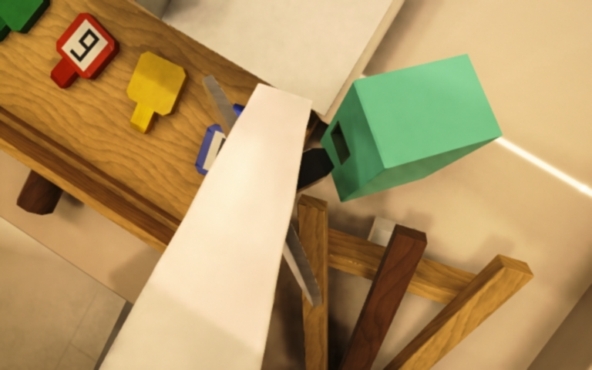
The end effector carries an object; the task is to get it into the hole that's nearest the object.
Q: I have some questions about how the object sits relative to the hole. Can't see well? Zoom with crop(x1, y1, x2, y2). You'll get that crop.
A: crop(300, 90, 410, 200)
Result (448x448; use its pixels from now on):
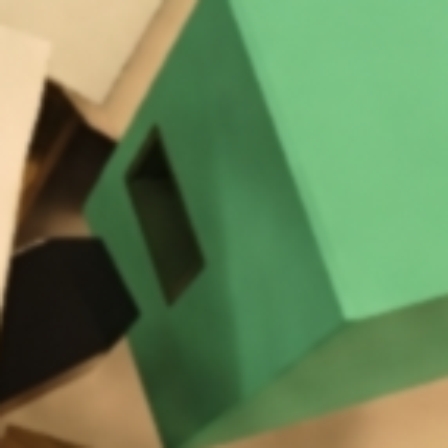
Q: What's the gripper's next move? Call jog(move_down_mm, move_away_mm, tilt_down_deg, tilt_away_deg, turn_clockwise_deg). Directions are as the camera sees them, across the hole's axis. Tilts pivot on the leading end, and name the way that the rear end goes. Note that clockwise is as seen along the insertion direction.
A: jog(-4.2, 4.0, -11, -2, -2)
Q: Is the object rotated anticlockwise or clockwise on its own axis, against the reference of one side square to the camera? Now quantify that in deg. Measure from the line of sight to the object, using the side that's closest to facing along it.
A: anticlockwise, 8°
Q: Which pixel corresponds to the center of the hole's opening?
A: [162, 218]
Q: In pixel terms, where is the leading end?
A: [115, 284]
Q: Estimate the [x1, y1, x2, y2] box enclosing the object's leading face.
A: [85, 226, 147, 339]
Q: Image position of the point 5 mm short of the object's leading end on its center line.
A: [60, 311]
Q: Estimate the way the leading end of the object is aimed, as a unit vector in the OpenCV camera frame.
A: [0.89, -0.44, 0.14]
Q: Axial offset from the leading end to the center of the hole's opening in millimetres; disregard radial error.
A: 6.6 mm
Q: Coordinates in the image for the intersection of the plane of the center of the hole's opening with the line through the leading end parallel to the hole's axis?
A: [190, 263]
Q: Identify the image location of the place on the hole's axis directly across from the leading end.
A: [89, 238]
